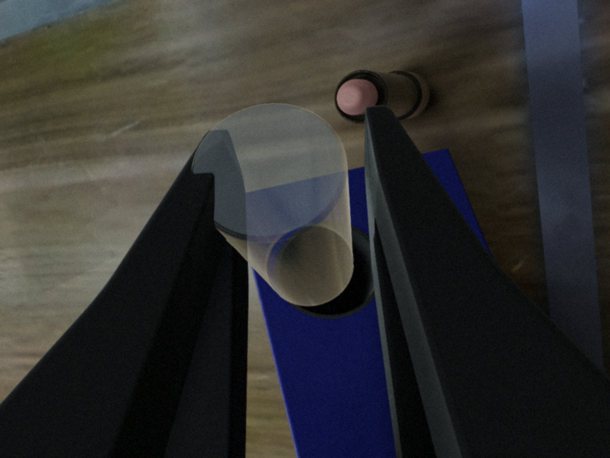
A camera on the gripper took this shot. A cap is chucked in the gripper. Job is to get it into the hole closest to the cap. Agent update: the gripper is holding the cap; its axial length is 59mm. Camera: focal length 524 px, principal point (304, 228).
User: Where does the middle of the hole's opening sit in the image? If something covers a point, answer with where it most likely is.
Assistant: (329, 268)
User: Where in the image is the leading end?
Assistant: (309, 265)
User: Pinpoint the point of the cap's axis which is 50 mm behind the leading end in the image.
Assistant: (282, 191)
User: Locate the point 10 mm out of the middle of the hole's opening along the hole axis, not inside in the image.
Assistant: (332, 256)
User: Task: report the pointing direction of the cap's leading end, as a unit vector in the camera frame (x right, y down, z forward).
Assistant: [0.09, 0.27, 0.96]
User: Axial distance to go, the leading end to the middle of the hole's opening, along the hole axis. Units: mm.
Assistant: 9.3 mm
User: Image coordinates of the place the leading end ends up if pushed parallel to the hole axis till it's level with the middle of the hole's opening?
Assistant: (308, 276)
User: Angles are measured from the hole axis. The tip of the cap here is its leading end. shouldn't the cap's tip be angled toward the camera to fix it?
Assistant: yes
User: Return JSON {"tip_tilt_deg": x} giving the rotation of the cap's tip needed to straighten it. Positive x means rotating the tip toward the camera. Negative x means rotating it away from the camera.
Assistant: {"tip_tilt_deg": 7}
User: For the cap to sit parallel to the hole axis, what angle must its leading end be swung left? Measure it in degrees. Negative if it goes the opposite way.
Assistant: 6
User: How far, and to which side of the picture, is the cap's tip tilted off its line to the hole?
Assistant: 6° to the right
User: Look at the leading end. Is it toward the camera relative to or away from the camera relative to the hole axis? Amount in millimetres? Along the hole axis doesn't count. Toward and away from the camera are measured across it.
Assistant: Toward, 3.1 mm
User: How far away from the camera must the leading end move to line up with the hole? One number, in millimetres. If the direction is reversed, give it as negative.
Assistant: 3.1
